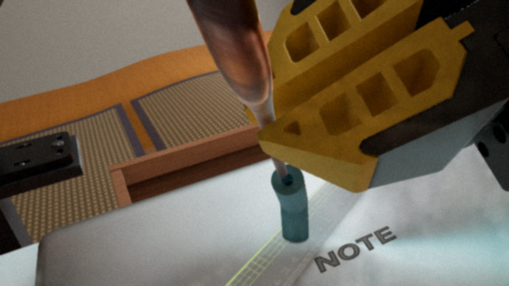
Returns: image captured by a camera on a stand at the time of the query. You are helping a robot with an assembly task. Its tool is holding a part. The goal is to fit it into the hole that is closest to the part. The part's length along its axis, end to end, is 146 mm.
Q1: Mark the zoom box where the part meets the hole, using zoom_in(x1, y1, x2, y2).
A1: zoom_in(230, 110, 330, 210)
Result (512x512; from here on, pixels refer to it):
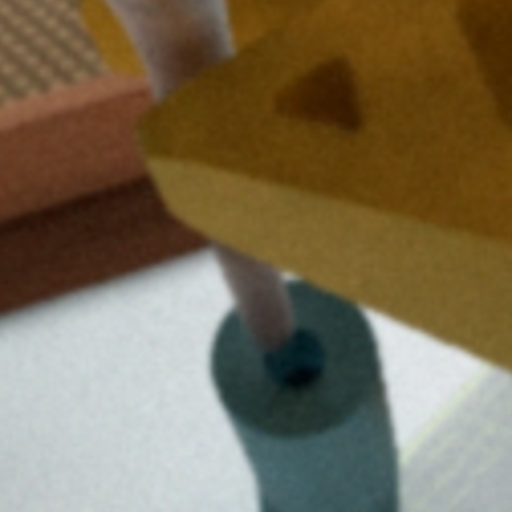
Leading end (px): (272, 334)
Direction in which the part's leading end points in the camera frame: [0.17, 0.39, 0.90]
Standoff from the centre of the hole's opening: 0.8 mm
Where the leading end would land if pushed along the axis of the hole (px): (273, 336)
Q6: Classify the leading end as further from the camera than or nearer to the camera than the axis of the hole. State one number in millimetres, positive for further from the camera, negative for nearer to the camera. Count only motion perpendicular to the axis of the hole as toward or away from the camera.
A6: 2.7
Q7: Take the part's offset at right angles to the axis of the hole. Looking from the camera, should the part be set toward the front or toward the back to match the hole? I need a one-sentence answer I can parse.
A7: It should be set toward the front.
